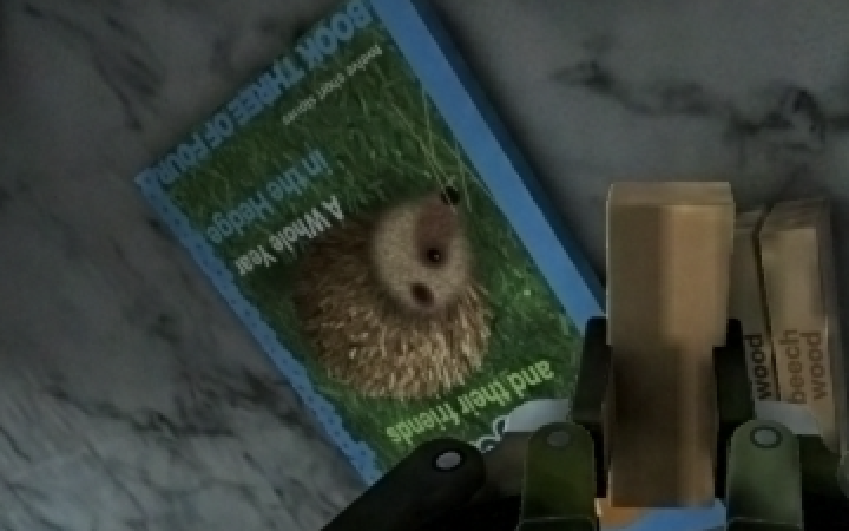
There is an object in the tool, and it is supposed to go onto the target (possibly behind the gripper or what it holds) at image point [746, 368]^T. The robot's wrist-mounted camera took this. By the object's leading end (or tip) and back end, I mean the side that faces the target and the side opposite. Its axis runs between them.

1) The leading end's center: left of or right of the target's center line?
Left

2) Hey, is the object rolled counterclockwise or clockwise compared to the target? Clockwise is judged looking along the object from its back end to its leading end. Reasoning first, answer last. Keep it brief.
Across its leading end, its midline runs from (612, 338) to (719, 340)
Matched to the target, that would run from (613, 348) to (718, 329)
So it's rolled about 13° clockwise
Final answer: Clockwise

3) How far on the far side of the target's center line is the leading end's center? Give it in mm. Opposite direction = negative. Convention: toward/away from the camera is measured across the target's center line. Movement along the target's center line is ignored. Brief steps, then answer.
Leading end at (665, 339), target at (746, 368)
Gap along the axis ≈ 25.9 mm
Pushed straight on, it lands at (691, 294)
Its miss has a component of 44.8 px towards the camera
Scale that way ≈ 3.31 px/mm
Offset = 44.8 / 3.31 = 13.5 mm
Final answer: -13.5

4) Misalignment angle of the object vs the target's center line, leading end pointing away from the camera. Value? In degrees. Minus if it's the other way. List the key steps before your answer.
Leading end at (665, 339)
10 mm back along its center line: (665, 360)
If it were straight, that would be at (653, 359)
The difference has a component of 3.3 px towards the camera
At about 3.8 px/mm, that's 3.3 / 3.8 = 0.9 mm
Its back end leans asin(0.9 / 10) = 5° that way, so its leading end points away from the camera
Final answer: 5

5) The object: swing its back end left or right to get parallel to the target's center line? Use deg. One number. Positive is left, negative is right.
14

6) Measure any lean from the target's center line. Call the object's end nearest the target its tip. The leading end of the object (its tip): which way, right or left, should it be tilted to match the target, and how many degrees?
Right, 14°

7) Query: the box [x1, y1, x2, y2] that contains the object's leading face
[610, 179, 729, 470]

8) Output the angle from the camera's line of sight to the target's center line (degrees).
31°

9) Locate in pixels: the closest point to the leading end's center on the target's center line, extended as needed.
(728, 420)

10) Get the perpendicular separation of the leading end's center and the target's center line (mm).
25.3 mm
